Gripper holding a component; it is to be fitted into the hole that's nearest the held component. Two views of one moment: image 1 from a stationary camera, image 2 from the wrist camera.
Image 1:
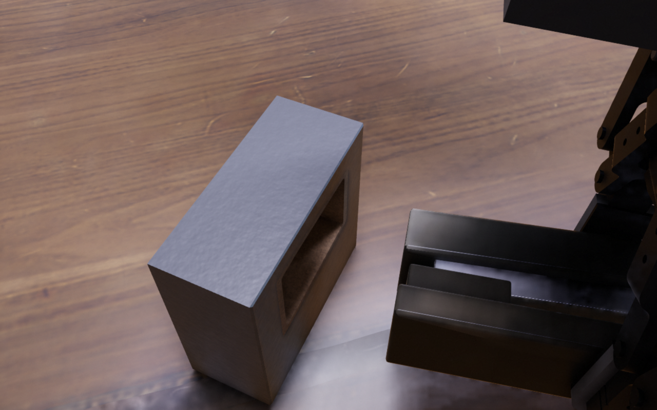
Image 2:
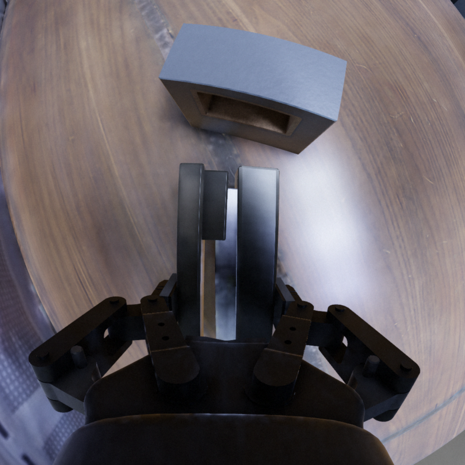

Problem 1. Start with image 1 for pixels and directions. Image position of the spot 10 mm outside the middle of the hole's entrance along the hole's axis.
(338, 258)

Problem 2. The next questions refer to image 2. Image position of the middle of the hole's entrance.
(245, 114)

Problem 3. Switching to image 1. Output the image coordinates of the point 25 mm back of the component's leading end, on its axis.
(463, 292)

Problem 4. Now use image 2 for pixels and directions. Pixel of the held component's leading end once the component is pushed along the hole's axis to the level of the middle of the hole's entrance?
(245, 113)

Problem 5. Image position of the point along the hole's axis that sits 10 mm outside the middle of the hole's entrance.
(241, 128)

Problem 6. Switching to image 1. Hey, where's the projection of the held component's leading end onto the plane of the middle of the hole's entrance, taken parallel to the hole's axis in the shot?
(315, 248)

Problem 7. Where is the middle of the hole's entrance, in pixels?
(315, 249)

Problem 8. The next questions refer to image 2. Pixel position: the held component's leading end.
(229, 168)

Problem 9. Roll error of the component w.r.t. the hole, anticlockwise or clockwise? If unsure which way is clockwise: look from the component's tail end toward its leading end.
clockwise

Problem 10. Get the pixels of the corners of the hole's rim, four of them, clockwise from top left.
(196, 91), (296, 116), (284, 134), (206, 114)

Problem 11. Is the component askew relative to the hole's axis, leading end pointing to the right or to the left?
left

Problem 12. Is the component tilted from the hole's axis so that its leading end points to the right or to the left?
left

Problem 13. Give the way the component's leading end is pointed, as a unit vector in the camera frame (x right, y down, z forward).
[0.05, -0.99, -0.12]

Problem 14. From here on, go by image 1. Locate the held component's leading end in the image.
(398, 280)

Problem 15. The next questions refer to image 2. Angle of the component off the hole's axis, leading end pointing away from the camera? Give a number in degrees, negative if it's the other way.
+1

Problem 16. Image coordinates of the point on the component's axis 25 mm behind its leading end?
(227, 211)

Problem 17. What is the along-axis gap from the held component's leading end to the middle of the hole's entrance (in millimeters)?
35.5
